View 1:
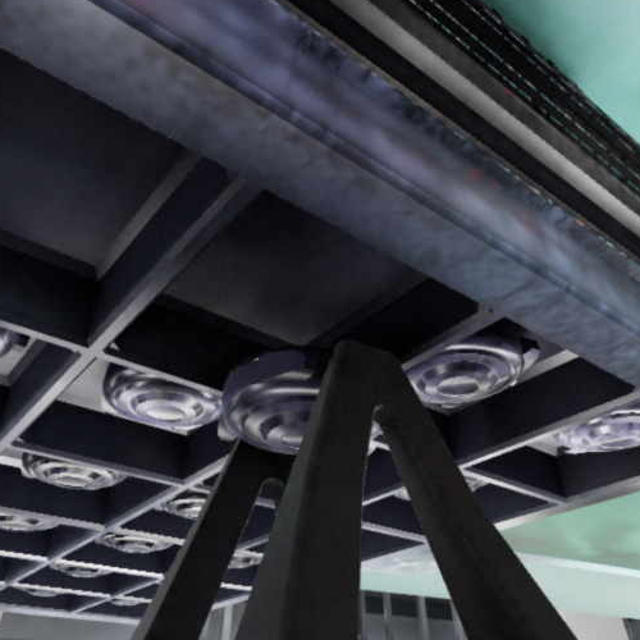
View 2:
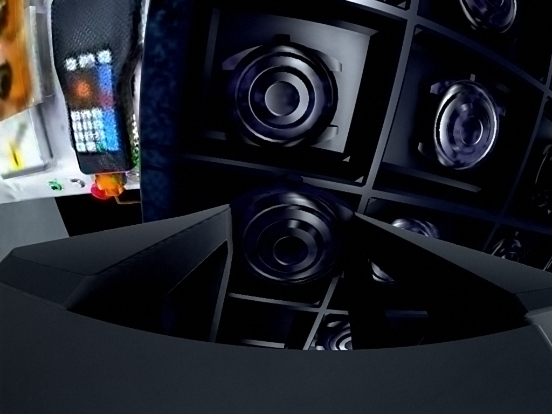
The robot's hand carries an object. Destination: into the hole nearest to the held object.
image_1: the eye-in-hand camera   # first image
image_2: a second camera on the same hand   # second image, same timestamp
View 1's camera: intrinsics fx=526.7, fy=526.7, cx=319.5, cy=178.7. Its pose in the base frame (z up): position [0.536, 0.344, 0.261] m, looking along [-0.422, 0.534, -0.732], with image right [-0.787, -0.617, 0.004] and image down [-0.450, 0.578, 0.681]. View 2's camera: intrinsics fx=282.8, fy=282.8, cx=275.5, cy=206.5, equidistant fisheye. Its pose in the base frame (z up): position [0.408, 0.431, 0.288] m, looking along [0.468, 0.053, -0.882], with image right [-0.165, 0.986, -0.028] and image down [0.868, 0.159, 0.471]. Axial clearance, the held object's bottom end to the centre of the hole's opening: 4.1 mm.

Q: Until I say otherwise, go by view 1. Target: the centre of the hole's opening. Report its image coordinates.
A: (289, 333)
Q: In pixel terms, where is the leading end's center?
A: (307, 384)
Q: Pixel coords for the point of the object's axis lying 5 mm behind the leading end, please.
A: (307, 405)
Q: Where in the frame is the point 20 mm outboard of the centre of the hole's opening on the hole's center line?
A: (285, 423)
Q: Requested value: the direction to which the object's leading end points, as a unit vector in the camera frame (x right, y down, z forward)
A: [-0.01, -0.67, 0.74]
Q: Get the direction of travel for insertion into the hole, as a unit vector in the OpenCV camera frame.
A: [0.00, -0.68, 0.73]
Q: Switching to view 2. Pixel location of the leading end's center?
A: (289, 230)
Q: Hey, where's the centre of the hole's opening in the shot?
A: (256, 248)
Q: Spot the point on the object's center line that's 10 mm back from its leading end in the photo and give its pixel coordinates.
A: (289, 246)
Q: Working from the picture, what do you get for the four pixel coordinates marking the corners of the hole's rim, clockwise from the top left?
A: (174, 164), (361, 195), (320, 308), (177, 286)
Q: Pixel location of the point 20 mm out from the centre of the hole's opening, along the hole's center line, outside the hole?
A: (251, 282)
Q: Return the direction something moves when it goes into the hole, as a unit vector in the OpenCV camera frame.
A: [0.03, -0.47, 0.88]
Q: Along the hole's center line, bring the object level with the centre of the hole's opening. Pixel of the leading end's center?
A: (289, 224)
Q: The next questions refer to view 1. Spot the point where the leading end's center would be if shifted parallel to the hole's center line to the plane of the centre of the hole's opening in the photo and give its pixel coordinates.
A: (308, 368)
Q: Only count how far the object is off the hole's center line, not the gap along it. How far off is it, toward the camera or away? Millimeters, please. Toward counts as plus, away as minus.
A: -17 mm
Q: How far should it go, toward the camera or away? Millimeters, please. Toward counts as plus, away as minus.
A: +17 mm
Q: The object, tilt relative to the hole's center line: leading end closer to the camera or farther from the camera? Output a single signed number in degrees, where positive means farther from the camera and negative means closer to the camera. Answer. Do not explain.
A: 0.6
